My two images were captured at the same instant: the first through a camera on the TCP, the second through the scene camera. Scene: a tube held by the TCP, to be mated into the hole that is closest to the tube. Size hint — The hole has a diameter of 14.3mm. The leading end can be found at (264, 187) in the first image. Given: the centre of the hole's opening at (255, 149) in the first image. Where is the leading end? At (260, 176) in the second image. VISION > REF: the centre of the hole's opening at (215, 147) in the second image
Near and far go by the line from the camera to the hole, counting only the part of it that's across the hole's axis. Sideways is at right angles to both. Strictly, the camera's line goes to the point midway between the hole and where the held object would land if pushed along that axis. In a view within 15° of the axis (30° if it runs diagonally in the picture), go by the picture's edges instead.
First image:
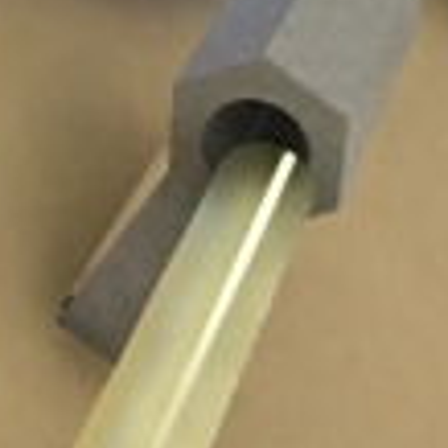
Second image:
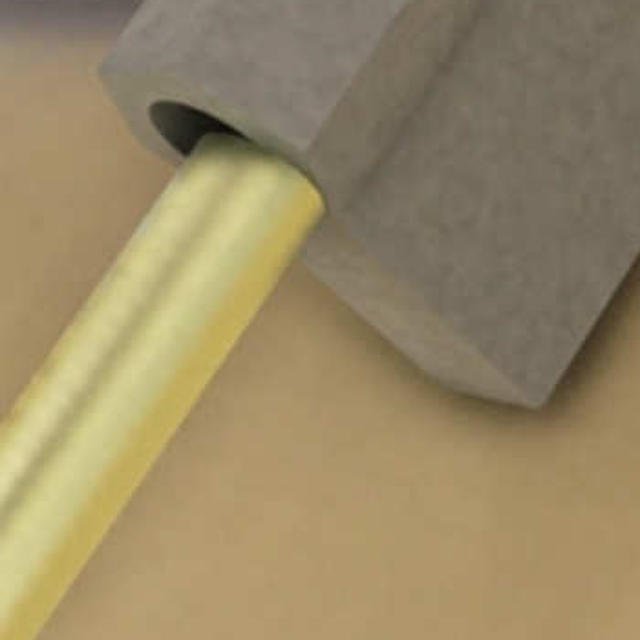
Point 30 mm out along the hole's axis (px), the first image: (190, 270)
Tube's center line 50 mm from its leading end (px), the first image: (161, 408)
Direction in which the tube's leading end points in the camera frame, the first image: [0.22, -0.49, 0.85]
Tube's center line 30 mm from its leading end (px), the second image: (78, 441)
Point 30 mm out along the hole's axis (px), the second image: (37, 409)
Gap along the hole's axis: 0.6 mm
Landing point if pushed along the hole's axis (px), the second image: (264, 170)
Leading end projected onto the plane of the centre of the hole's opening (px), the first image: (265, 185)
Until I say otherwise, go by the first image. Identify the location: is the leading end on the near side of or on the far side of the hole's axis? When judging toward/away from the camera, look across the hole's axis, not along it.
Far side
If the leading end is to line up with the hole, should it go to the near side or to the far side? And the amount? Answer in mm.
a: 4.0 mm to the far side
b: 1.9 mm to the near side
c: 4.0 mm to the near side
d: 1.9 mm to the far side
c
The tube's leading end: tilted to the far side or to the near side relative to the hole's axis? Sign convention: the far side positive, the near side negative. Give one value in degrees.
1
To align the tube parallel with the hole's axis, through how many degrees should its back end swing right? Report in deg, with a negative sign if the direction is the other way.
-1
